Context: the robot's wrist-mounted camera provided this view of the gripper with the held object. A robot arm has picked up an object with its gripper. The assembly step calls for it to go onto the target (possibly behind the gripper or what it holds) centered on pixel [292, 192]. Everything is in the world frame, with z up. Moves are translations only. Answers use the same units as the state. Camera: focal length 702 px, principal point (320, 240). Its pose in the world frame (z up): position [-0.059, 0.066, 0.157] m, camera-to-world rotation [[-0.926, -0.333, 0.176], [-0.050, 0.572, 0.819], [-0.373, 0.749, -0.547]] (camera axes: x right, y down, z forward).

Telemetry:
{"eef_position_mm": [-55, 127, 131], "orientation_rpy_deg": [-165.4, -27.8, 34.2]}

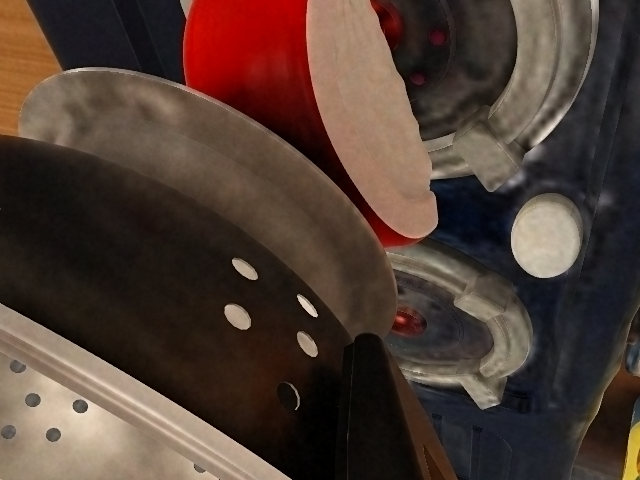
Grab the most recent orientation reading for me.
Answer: [-165.4, -27.8, 34.2]
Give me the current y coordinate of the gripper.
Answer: 127
